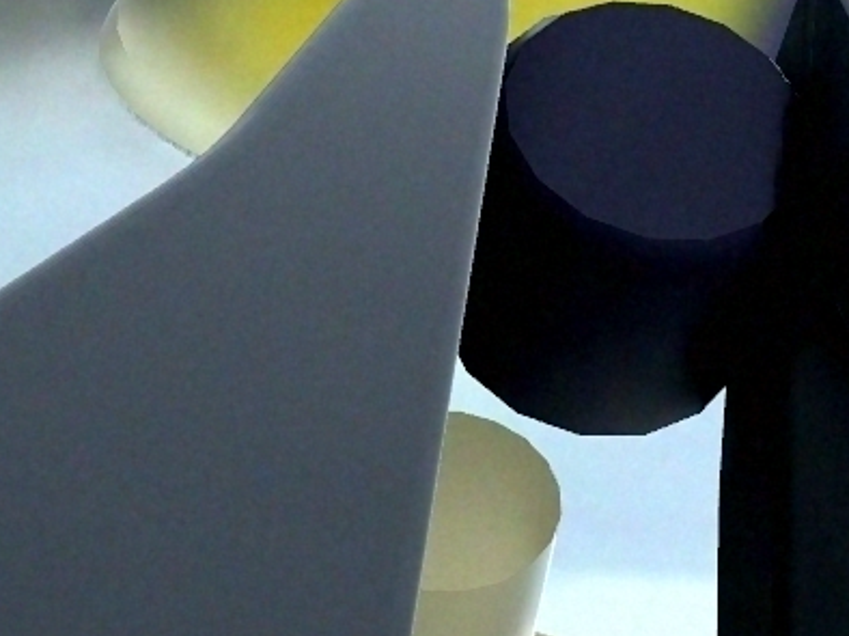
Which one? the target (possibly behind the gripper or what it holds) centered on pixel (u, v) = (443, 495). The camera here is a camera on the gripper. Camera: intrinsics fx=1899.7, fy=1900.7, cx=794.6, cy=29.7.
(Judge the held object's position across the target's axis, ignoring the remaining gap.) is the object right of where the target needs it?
yes

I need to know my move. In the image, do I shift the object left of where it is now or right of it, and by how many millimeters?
Left of it, 5 mm

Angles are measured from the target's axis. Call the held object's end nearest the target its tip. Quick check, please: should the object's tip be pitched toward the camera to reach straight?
Yes

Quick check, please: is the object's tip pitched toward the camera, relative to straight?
No

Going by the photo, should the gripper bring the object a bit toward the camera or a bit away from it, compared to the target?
A bit toward the camera, 4 mm.

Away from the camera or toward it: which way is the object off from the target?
away

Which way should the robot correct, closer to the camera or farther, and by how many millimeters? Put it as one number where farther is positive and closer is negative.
-4 mm

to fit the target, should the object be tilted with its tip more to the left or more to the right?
right

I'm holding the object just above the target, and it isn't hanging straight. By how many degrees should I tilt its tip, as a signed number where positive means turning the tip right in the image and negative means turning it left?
4°
